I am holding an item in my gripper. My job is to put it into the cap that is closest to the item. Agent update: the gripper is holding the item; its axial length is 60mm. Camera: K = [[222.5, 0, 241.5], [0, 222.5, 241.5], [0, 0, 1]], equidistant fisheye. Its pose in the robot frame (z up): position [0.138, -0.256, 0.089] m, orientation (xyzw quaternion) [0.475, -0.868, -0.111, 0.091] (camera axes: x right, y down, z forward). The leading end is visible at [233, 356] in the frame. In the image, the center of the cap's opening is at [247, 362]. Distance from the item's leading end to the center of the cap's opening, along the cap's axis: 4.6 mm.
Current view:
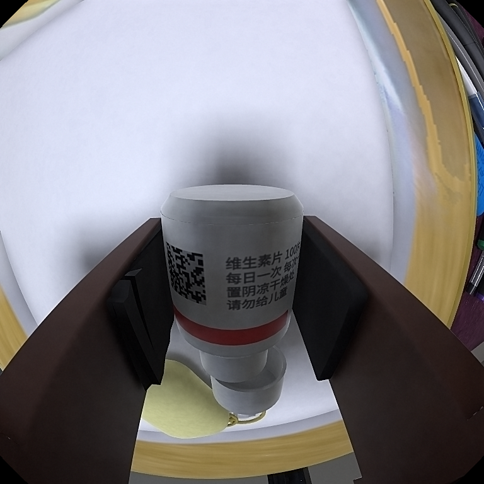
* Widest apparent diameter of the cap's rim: 70 px
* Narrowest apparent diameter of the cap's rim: 49 px
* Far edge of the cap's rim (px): [247, 339]
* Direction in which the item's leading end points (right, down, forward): [-0.01, 0.94, 0.35]
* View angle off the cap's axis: 43 deg
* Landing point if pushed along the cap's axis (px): [233, 364]

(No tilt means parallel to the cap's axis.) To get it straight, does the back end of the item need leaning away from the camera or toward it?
Away from the camera

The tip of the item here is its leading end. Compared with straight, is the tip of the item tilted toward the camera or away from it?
The tip is tilted 4° away from the camera.

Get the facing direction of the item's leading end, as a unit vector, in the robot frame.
[-0.84, 0.54, -0.07]

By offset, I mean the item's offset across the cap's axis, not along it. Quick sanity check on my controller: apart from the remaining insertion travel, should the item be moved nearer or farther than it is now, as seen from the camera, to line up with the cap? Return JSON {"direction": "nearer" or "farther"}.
{"direction": "farther"}

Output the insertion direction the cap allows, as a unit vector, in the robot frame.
[-0.84, 0.54, 0.00]

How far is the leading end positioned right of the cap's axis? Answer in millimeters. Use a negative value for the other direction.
-5.5

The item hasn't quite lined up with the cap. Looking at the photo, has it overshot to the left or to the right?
It has overshot to the left.

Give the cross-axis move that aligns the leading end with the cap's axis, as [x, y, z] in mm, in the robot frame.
[-3.0, -4.7, -0.9]

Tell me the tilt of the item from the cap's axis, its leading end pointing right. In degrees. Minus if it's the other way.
0

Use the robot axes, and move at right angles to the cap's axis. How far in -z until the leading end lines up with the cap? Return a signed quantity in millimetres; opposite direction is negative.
0.9
